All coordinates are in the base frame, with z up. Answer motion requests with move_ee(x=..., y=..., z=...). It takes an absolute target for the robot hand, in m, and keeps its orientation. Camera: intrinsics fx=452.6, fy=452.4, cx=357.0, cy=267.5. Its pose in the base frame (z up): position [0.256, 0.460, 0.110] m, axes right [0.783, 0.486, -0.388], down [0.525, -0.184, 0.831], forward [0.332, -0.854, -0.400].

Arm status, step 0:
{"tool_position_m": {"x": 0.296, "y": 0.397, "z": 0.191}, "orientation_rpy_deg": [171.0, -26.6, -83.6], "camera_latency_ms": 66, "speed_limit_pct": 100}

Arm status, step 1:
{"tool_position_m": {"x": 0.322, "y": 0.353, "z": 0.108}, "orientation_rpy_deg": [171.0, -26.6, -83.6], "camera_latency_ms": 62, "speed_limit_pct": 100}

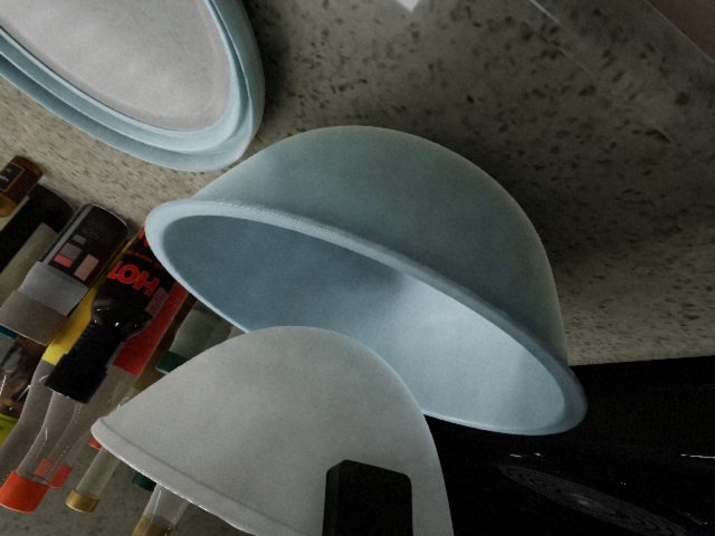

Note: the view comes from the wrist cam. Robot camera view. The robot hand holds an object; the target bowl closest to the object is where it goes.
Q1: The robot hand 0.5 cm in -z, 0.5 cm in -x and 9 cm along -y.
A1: move_ee(x=0.317, y=0.263, z=0.103)
